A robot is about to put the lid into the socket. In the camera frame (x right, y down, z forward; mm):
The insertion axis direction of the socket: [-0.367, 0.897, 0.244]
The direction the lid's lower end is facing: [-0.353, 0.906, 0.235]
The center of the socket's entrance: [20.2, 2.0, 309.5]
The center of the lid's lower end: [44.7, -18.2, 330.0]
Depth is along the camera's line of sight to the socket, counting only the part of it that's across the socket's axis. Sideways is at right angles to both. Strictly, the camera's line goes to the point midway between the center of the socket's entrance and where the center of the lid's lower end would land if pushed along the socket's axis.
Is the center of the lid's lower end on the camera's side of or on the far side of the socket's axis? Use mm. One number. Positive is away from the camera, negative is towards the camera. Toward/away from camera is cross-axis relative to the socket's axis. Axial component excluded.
28.0
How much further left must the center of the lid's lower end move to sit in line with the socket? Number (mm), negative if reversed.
12.7
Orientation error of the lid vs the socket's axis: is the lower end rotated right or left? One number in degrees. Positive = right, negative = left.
1
